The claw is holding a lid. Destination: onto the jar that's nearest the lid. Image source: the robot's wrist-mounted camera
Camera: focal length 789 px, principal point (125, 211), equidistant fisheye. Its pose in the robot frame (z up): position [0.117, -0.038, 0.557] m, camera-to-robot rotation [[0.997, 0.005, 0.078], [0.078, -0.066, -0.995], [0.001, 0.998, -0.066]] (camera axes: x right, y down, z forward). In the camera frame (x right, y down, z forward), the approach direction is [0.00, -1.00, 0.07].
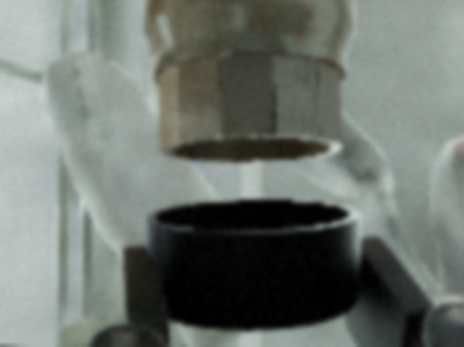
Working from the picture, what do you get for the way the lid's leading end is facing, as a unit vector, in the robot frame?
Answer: [-0.06, 0.21, -0.98]

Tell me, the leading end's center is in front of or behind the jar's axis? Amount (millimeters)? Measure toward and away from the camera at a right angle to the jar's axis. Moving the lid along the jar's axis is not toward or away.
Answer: Can't tell exactly from this view: probably between 7.0 mm in front and 12.0 mm behind. I'd look again from closer, or from another side.

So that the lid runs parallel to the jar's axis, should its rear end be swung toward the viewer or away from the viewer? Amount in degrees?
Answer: 12° toward

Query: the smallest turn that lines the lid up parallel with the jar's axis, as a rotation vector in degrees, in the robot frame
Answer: [-12, -3, 0]

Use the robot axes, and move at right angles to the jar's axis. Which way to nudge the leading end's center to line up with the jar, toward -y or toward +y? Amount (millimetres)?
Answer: Can't tell exactly from this view: probably between 5.0 mm -y and 6.0 mm +y. A closer look or another angle would help.

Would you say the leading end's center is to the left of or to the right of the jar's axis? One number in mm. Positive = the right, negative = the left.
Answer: 0.1

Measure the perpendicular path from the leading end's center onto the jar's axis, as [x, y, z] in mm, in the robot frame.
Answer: [0.6, -2.5, 0.0]

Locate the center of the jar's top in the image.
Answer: (251, 151)

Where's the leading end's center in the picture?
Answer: (252, 213)

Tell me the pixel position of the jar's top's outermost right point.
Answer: (343, 150)

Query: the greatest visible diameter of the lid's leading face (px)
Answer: 216

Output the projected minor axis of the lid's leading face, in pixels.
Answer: 34

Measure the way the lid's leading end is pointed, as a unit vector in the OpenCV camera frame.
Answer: [-0.04, -0.99, -0.15]

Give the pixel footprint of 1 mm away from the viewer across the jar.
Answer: 0.7

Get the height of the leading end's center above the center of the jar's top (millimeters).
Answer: 13.4

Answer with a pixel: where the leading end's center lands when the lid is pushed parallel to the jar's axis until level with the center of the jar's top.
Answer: (251, 149)

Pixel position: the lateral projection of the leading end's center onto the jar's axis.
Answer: (252, 214)

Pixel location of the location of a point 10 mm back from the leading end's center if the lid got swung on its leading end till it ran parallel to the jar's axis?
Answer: (253, 262)
